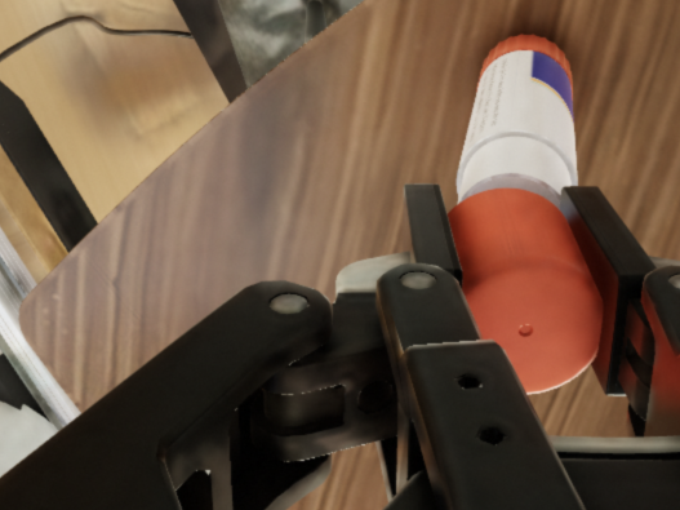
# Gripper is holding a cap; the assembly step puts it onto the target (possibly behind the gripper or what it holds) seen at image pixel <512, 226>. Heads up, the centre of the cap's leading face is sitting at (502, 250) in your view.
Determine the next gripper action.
Swing the cap's tail end 11 degrees left, pivoting on its leading end. Shift the cap 1.5 mm right and 1.1 mm closer to the camera. Then guide it straight on.
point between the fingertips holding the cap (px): (497, 232)
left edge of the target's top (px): (453, 220)
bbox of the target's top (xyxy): [453, 173, 572, 277]
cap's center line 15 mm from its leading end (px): (515, 294)
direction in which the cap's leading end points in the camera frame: [0.02, -0.37, 0.93]
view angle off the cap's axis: 31 degrees
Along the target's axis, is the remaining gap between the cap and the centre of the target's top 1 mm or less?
no
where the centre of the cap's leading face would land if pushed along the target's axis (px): (504, 230)
